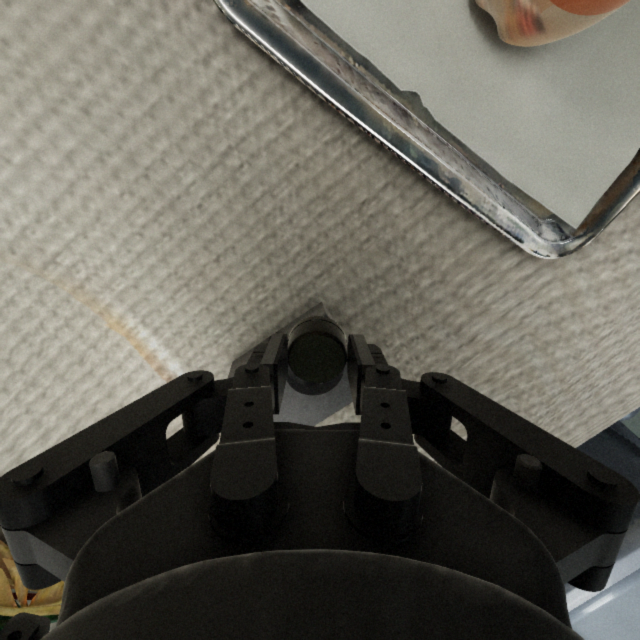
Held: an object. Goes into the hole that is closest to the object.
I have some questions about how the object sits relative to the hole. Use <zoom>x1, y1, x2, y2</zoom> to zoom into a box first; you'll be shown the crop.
<zoom>210, 230, 410, 430</zoom>
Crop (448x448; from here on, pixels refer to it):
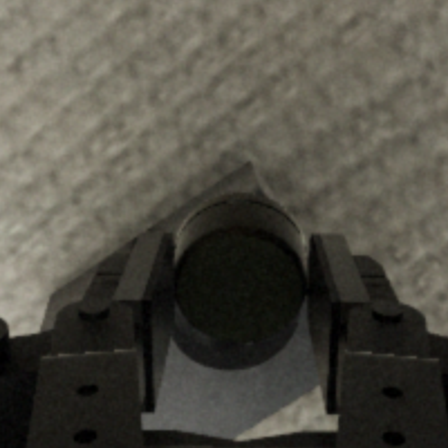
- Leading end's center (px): (240, 250)
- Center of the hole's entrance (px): (233, 312)
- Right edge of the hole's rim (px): (299, 297)
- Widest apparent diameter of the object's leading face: 129 px
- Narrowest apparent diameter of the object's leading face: 113 px
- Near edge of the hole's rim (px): (220, 252)
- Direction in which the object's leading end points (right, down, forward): [0.01, -0.43, 0.90]
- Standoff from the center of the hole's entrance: 9.3 mm
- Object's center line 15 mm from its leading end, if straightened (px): (247, 277)
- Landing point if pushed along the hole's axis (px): (237, 235)
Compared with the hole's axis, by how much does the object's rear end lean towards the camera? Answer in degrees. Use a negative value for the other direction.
-4
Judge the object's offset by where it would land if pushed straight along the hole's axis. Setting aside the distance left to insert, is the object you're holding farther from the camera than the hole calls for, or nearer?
Nearer
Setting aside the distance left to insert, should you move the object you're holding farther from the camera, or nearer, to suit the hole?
Farther
